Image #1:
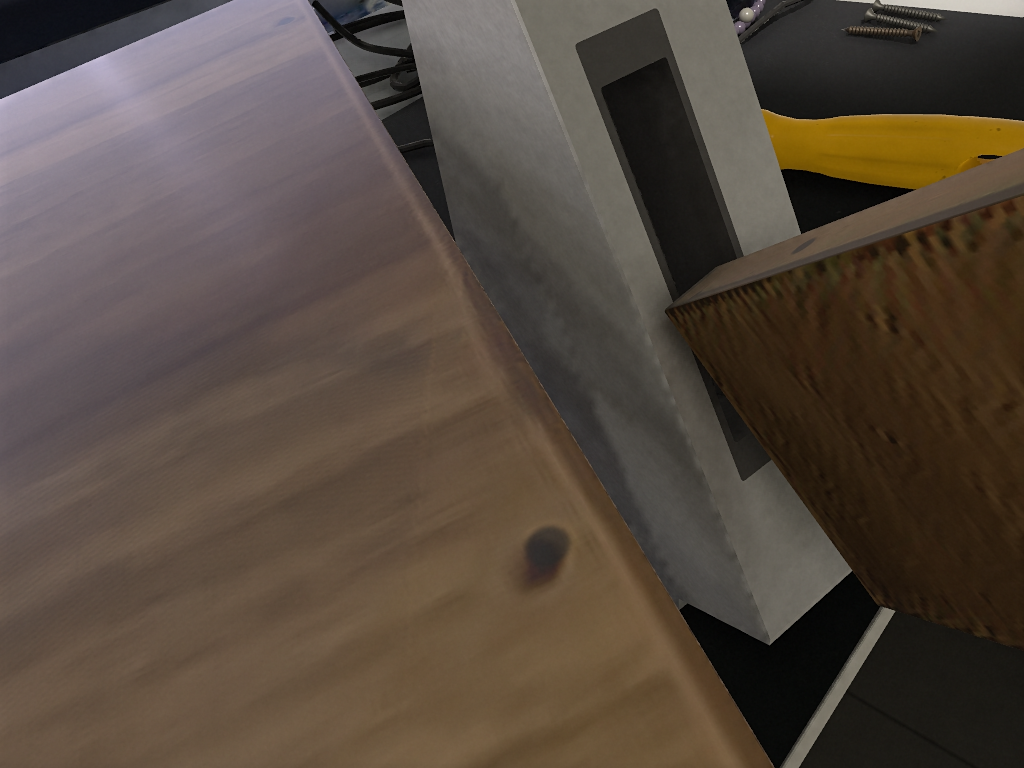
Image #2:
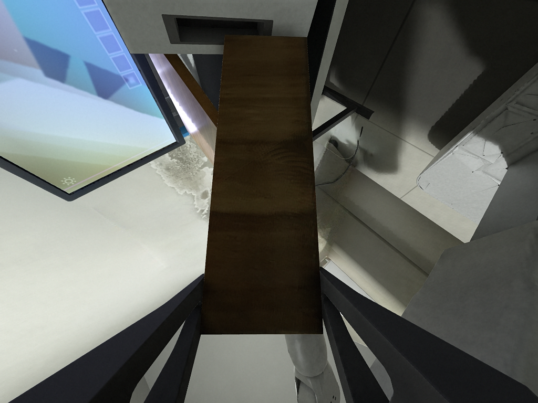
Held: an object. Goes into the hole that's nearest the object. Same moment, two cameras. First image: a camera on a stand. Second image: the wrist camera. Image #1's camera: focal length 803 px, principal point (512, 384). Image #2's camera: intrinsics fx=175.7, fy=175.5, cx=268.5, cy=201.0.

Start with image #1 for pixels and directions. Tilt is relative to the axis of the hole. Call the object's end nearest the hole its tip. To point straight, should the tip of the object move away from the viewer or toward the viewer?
toward
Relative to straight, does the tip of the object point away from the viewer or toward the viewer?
away
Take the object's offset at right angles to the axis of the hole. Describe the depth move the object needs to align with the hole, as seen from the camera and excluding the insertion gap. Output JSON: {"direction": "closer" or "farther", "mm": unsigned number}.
{"direction": "closer", "mm": 16.1}
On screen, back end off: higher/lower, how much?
Higher, 8°
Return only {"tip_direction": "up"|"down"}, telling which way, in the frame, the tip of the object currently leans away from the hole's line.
{"tip_direction": "down"}
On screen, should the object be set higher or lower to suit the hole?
higher
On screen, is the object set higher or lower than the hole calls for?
lower
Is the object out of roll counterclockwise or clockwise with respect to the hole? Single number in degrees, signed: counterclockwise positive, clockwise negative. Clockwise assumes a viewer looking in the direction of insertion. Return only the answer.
8
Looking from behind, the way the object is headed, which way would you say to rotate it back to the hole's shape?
Clockwise.
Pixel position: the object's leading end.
(798, 438)
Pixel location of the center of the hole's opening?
(702, 260)
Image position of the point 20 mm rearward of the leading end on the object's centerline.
(877, 440)
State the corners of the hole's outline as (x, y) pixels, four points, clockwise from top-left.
(599, 87), (666, 56), (788, 404), (735, 443)
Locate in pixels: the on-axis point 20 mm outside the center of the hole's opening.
(790, 254)
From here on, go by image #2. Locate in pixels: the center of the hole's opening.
(222, 31)
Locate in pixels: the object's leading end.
(266, 44)
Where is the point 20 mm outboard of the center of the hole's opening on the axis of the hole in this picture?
(226, 48)
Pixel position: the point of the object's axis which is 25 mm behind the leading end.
(265, 68)
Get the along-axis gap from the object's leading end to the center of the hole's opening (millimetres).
10.3
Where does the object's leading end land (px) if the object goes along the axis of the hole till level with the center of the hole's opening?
(263, 36)
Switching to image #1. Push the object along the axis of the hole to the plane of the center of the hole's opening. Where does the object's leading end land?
(755, 430)
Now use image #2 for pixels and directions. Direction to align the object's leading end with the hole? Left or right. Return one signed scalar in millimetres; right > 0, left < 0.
-30.4
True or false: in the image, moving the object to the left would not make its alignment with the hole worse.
True
